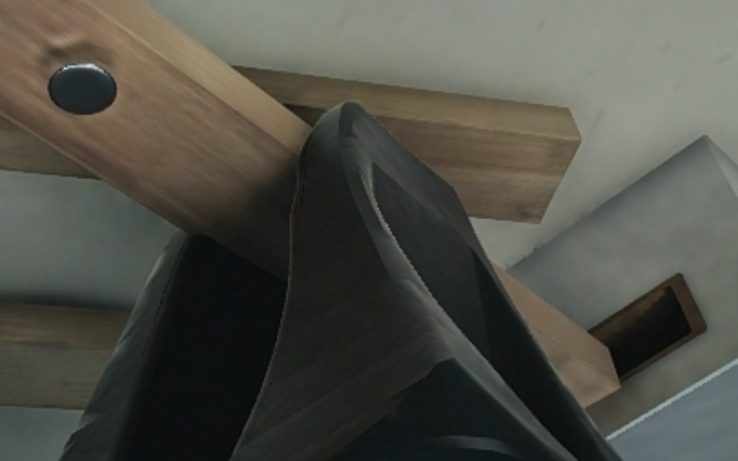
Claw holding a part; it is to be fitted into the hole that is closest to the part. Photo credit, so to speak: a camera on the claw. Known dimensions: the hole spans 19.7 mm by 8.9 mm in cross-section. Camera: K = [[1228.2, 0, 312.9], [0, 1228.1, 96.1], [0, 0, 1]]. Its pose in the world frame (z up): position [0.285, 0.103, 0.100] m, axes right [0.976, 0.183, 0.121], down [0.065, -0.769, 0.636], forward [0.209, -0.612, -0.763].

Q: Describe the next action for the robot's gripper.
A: Turn the part 3° counterclockwise, as seen from its rear end. Move the part 11.3 mm toward the top of the picture and 3.0 mm to the near side. Then slide it straight in.

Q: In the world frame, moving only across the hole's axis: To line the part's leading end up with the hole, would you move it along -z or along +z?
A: -z

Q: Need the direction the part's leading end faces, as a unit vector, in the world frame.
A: [0.81, -0.59, 0.01]

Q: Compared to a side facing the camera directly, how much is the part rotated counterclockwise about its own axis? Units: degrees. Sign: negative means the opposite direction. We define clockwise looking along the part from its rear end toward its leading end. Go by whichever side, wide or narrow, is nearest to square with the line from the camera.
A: -34

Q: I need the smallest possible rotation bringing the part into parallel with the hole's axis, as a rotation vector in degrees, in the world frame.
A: [0, 0, 0]

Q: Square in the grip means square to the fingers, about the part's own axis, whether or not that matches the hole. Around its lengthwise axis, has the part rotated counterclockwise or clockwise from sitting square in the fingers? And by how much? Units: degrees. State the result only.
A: 0°

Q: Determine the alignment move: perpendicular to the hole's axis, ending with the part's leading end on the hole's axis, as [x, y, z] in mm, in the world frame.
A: [6.7, 9.1, -2.9]

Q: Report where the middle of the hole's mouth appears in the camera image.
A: [624, 343]

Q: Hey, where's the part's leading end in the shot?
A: [565, 396]

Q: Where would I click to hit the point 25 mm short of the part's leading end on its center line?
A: [460, 325]

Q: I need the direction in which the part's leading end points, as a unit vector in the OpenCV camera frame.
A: [0.68, 0.51, 0.53]

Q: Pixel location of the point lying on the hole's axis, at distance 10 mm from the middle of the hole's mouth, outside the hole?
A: [586, 314]

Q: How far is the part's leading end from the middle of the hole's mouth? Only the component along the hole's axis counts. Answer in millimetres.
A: 0.7 mm

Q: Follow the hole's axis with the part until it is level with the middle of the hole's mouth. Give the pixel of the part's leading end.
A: [567, 397]
